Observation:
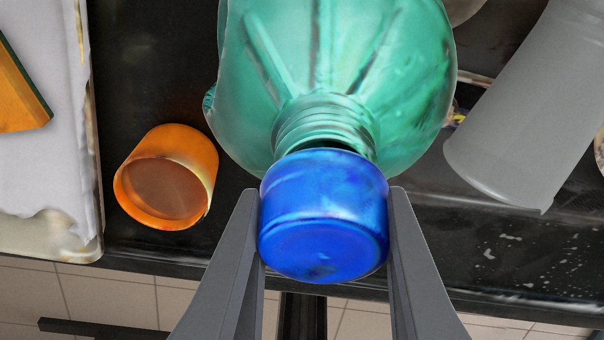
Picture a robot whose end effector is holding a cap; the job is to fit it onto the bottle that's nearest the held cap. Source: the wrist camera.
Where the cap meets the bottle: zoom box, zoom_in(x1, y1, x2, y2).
zoom_in(230, 100, 420, 290)
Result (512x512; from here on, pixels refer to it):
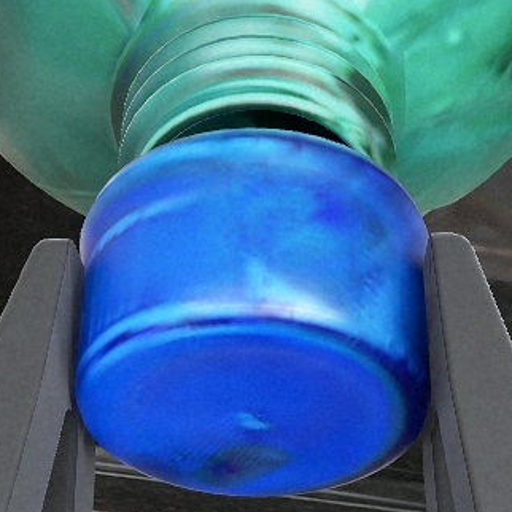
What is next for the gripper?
Swing the cap's rear end 12° closer to the camera, pivoting on its leading end. Then guide it straight on.
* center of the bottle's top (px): (257, 209)
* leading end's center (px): (253, 245)
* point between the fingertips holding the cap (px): (251, 259)
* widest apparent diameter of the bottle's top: 258 px
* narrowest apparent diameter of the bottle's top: 204 px
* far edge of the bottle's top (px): (257, 306)
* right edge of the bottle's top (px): (387, 209)
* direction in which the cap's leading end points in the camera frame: [0.04, -0.75, 0.66]
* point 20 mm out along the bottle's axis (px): (257, 340)
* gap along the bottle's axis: 6 mm
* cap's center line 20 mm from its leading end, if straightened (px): (254, 388)
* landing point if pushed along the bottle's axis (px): (253, 209)
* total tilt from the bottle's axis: 12°
